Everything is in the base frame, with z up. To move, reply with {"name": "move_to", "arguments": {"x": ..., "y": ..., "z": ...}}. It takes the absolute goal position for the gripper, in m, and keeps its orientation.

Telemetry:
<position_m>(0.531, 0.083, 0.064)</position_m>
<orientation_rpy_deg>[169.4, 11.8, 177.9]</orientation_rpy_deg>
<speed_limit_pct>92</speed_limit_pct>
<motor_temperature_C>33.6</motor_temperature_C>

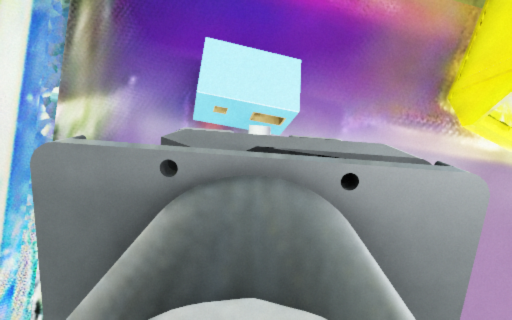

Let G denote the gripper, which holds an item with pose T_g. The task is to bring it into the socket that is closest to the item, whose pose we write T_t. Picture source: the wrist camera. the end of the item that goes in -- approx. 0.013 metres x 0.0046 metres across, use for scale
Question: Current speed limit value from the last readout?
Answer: 92%
